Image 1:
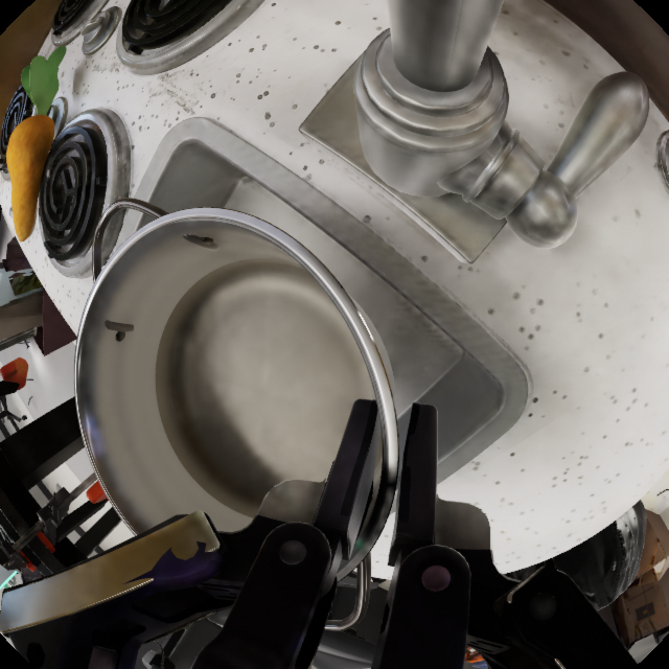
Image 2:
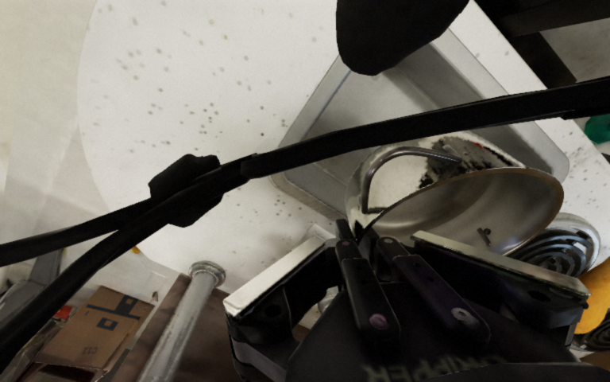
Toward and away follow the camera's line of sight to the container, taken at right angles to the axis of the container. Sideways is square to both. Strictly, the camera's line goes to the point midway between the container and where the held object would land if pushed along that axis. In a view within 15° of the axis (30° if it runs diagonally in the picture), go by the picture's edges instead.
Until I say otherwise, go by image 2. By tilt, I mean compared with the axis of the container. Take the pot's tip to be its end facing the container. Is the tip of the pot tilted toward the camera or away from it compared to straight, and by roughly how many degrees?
Toward the camera, 13.9°
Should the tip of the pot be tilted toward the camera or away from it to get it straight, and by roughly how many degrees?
Away from the camera, 13.9°
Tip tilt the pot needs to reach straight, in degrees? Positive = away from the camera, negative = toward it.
+13.9°
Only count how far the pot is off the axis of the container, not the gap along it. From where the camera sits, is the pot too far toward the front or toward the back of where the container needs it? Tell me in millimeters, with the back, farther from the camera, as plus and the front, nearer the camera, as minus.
-15.0 mm
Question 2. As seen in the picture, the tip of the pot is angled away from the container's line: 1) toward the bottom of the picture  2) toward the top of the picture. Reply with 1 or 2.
2
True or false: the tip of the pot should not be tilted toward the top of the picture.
True
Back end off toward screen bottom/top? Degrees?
Toward screen bottom, 9.8°
